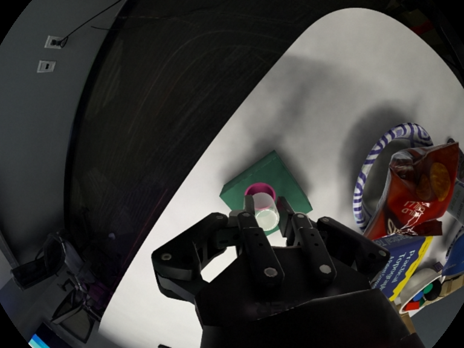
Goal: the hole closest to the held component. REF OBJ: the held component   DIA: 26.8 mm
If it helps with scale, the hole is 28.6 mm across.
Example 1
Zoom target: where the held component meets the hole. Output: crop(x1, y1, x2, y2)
crop(200, 150, 300, 250)
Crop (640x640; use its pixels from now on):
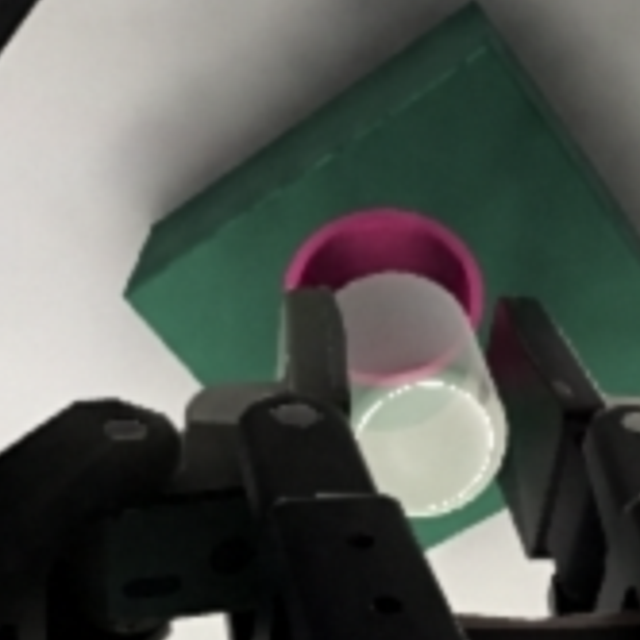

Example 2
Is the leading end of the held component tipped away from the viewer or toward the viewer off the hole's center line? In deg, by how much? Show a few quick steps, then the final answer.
Leading end at (389, 353)
30 mm back along its center line: (419, 429)
If it were straight, that would be at (389, 466)
The difference has a component of 33.5 px toward the viewer
At about 6.04 px/mm, that's 33.5 / 6.04 = 5.5 mm
Its rear end leans asin(5.5 / 30) = 11° that way, so its leading end points away from the viewer
So: 11° away

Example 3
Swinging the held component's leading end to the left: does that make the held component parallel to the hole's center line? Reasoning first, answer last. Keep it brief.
Leading end at (389, 353)
30 mm back along its center line: (419, 429)
If it were straight, that would be at (389, 466)
The difference has a component of 29.8 px to the right
At about 7.44 px/mm, that's 29.8 / 7.44 = 4.0 mm
Its rear end leans asin(4.0 / 30) = 8° that way, so its leading end points to the left
So: No

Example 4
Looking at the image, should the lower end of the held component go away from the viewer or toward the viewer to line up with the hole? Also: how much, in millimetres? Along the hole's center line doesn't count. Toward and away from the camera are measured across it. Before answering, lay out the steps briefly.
Leading end at (389, 353), hole at (383, 301)
Gap along the axis ≈ 9.6 mm
Pushed straight in, it lands at (389, 323)
Its miss has a component of 22.2 px away from the viewer
Scale that way ≈ 5.35 px/mm
Offset = 22.2 / 5.35 = 4.1 mm
So: 4.1 mm toward

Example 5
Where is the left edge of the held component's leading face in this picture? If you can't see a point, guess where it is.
(304, 357)

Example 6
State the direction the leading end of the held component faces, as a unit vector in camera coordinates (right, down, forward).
[0.02, -0.18, 0.98]
